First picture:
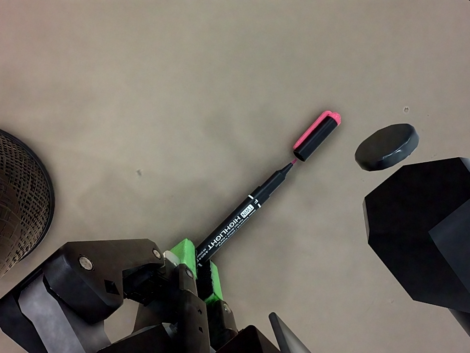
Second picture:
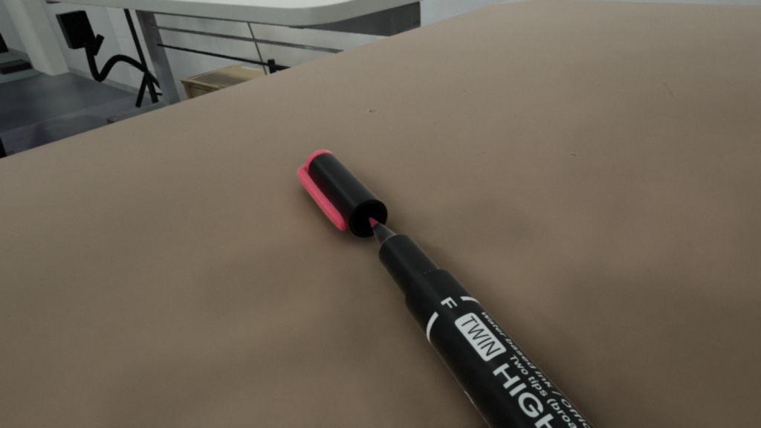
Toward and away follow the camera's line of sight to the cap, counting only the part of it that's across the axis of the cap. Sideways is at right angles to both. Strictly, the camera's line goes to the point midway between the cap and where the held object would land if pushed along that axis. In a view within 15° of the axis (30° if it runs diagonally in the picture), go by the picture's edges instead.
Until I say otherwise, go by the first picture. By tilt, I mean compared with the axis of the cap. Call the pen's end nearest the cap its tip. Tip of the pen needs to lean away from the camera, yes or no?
No
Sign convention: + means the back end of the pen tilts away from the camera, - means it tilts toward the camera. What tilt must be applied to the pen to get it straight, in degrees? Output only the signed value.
+2.9
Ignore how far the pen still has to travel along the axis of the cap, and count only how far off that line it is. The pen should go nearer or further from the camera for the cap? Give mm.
Further, 1.9 mm.
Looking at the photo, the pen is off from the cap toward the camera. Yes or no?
Yes
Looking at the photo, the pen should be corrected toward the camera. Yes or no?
No
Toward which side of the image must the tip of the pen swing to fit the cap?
Left
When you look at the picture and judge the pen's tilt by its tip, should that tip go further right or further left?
The tip should go further left.
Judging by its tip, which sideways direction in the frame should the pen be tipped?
Left
